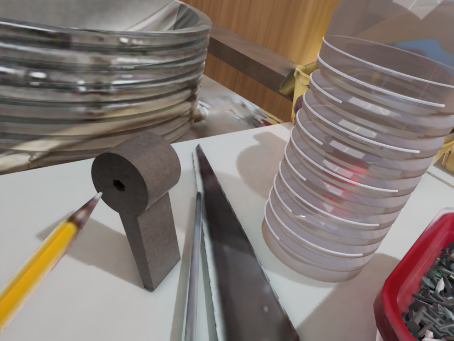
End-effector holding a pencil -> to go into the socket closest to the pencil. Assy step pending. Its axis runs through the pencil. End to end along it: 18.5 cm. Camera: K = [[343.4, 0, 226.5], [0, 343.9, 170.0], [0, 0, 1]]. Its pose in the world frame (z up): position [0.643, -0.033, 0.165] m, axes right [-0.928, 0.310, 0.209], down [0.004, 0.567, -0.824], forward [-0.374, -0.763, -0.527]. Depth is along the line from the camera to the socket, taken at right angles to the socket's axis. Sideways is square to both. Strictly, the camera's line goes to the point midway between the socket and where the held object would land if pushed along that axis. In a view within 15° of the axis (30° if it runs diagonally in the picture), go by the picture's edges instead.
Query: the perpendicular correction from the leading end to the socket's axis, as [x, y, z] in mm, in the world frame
[-1.9, 1.8, 0.2]

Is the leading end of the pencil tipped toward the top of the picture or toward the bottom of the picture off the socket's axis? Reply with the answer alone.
Up

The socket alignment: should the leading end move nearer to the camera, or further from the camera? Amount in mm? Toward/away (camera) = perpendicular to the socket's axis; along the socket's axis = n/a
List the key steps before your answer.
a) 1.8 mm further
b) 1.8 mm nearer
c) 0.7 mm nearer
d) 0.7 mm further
Leading end at (101, 192), socket at (118, 185)
Gap along the axis ≈ 10.7 mm
Pushed straight in, it lands at (114, 183)
Its miss has a component of 2.2 px further from the camera
Scale that way ≈ 1.19 px/mm
Offset = 2.2 / 1.19 = 1.8 mm
=> b

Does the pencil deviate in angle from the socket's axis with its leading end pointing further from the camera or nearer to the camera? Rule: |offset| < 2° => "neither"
neither
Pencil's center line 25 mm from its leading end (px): (72, 227)
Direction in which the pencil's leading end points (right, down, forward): [0.26, -0.59, 0.76]
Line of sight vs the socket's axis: 51°
